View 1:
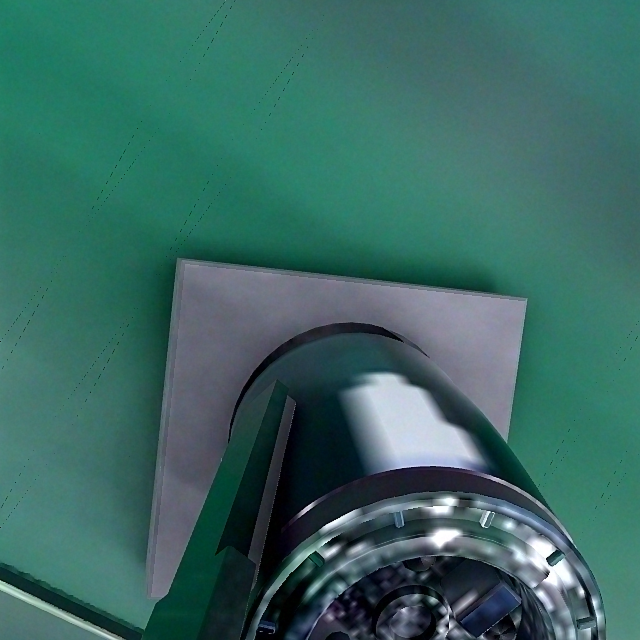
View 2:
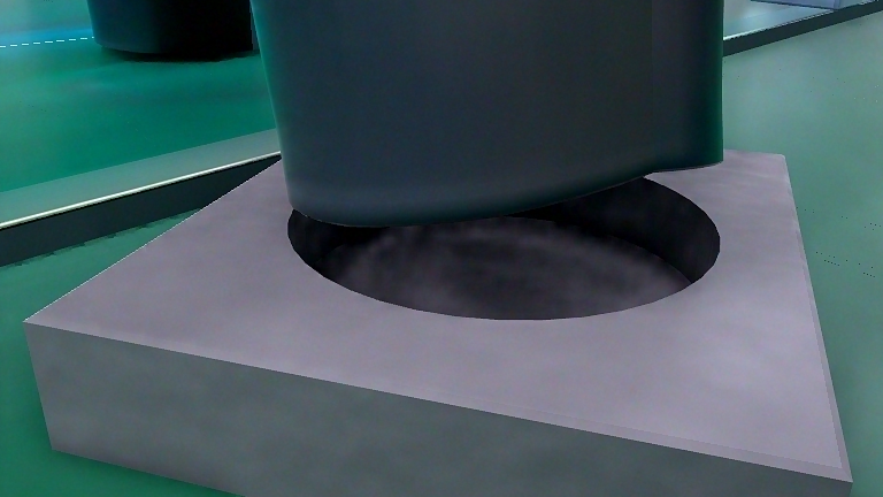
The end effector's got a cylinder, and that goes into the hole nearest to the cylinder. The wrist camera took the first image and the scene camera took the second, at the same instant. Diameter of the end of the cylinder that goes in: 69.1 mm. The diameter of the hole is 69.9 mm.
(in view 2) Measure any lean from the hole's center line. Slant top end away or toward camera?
toward
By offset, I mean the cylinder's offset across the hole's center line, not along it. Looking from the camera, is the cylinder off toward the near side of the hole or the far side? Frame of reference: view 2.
Far side
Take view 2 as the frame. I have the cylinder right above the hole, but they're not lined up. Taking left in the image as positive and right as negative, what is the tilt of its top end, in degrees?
7.7°
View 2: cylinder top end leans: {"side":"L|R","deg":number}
{"side":"L","deg":7.7}
